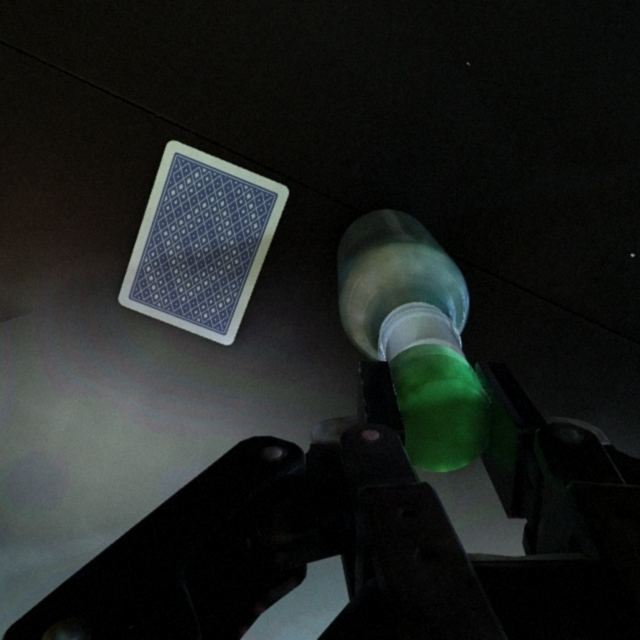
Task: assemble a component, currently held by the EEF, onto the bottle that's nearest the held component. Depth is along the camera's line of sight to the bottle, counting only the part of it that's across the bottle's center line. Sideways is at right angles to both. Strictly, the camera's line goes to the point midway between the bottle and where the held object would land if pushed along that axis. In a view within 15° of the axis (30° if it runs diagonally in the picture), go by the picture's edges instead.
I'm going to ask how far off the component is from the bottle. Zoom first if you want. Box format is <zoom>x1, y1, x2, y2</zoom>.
<zoom>350, 290, 540, 480</zoom>
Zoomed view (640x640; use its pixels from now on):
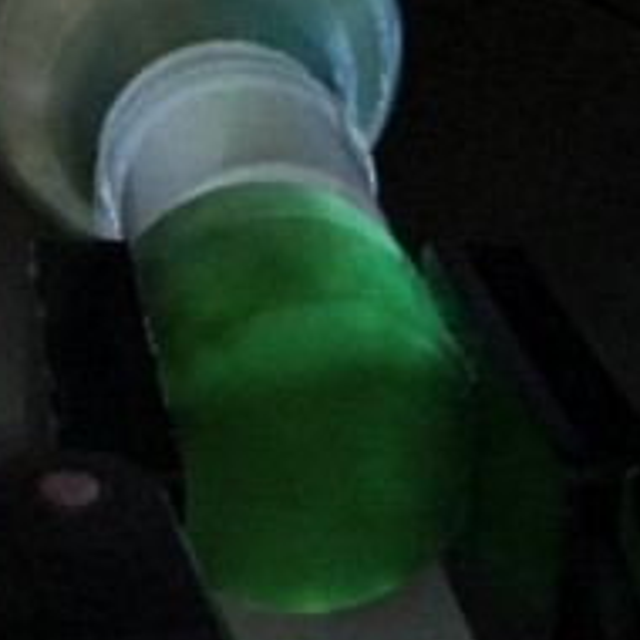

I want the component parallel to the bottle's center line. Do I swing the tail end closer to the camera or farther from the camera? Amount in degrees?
closer, 3°

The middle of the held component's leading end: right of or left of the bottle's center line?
left

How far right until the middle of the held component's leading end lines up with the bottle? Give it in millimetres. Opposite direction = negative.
2
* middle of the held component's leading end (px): [257, 326]

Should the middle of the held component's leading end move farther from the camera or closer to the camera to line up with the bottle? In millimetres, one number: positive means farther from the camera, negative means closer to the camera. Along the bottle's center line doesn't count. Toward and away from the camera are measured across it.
-2

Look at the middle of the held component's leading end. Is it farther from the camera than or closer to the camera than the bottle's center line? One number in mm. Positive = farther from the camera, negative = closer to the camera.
2
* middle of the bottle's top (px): [269, 287]
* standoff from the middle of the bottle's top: 1 mm
